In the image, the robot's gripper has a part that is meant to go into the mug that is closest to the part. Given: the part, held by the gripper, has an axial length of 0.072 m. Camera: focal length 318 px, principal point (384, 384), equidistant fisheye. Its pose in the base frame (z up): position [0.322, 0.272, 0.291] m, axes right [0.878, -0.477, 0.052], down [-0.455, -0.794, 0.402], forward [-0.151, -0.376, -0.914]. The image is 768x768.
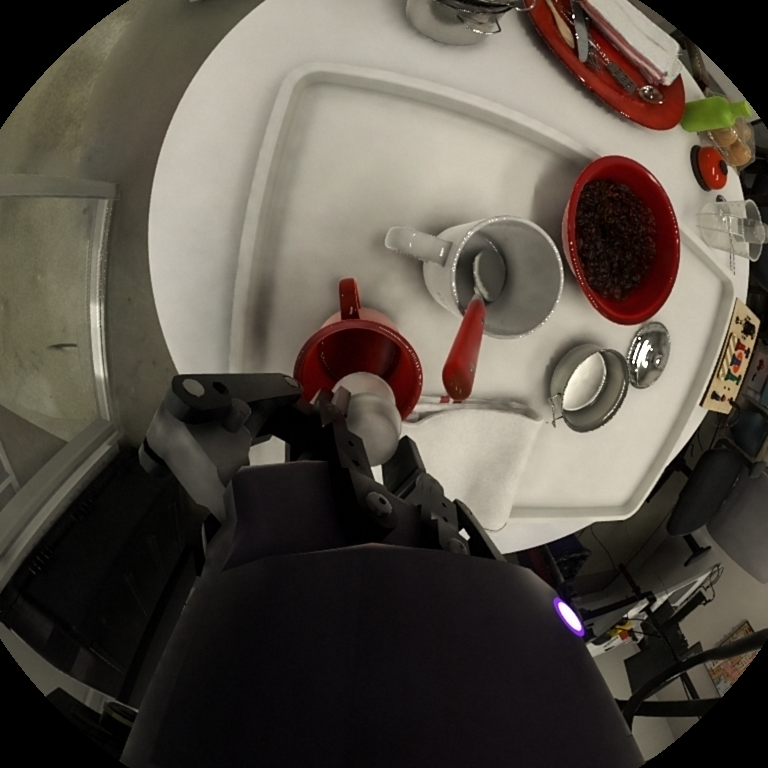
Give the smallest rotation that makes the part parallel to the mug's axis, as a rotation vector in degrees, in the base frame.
[10, -10, 0]

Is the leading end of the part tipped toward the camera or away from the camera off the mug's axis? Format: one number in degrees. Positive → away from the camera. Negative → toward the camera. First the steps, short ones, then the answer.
If it were straight, the part would be seen about 28° from end-on
It's seen about 14° from end-on
Its rear end leans 28 - 14 = 14° toward the camera, so its leading end points away from the camera
So: 14

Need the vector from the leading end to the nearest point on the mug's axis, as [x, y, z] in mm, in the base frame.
[2.8, 10.7, 0.0]

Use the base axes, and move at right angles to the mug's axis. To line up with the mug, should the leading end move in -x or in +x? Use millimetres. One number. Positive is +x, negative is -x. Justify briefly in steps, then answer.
Move right ≈ -3.3 mm, along [0.84, -0.54, 0.00]
Move away from the camera ≈ -10.6 mm, along [-0.54, -0.84, 0.00]
x: -3.3 × 0.84 + -10.6 × -0.54 = 3.0 mm
So: 3.0

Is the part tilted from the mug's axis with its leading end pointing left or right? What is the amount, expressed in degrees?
Left, 3°

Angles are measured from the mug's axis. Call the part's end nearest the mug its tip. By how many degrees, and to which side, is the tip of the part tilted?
3° to the left

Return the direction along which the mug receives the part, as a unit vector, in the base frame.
[0.00, 0.00, -1.00]

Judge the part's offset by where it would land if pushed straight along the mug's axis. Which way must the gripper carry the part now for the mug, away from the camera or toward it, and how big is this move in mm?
Toward the camera, 10.6 mm.

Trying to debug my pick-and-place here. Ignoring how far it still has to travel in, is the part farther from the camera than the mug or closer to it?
Farther

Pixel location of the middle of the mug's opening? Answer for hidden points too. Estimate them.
(357, 384)

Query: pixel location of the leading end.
(361, 405)

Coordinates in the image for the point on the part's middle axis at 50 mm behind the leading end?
(366, 428)

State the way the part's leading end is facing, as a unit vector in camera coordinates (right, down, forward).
[-0.11, -0.18, 0.98]

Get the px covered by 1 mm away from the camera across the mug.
1.3

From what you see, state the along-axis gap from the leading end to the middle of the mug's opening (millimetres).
10.3 mm

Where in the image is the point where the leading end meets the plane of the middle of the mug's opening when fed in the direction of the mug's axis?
(362, 398)
